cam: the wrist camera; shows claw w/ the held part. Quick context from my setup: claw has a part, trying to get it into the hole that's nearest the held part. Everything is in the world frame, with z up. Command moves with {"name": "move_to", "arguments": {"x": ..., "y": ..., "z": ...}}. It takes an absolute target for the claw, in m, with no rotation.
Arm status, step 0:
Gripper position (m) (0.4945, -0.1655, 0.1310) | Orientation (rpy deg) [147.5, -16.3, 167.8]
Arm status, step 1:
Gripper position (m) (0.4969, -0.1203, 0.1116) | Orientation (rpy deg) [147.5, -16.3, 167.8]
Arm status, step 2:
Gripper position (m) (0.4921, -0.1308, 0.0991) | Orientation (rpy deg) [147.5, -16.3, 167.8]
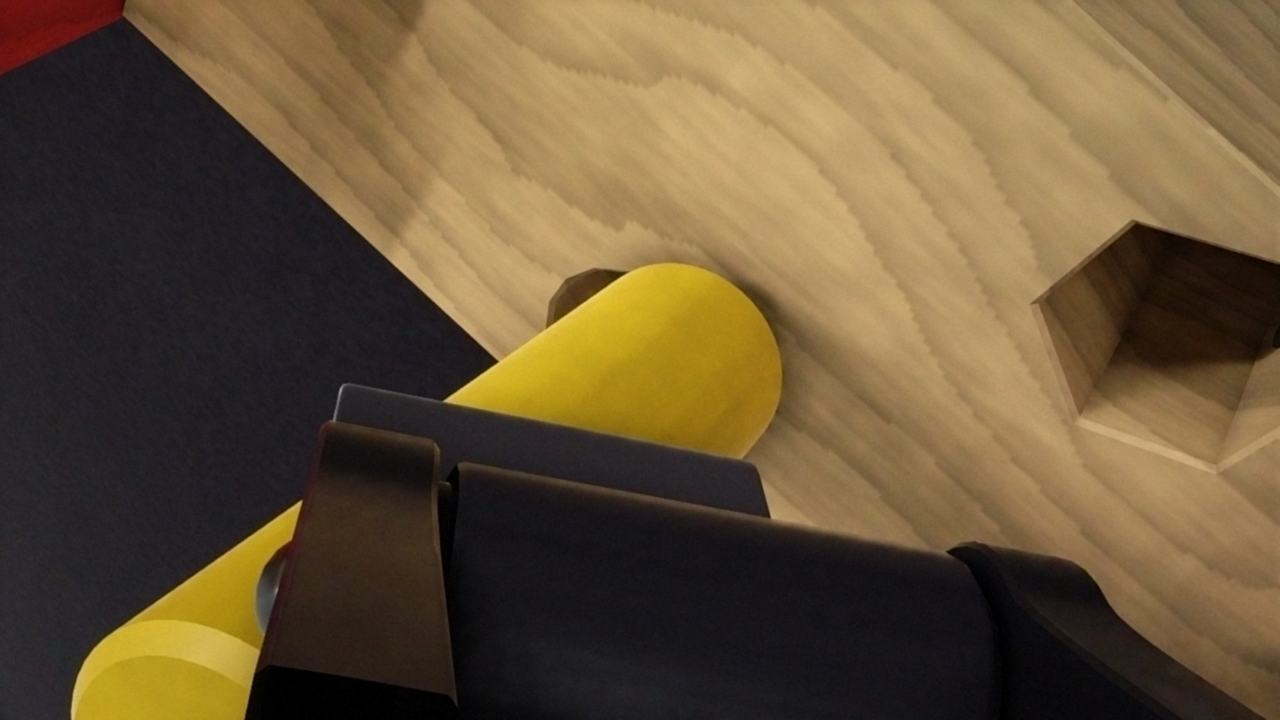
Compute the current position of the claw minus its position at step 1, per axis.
(-0.0048, -0.0105, -0.0125)
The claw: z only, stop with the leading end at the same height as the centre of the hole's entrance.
{"name": "move_to", "arguments": {"x": 0.4921, "y": -0.1308, "z": 0.0949}}
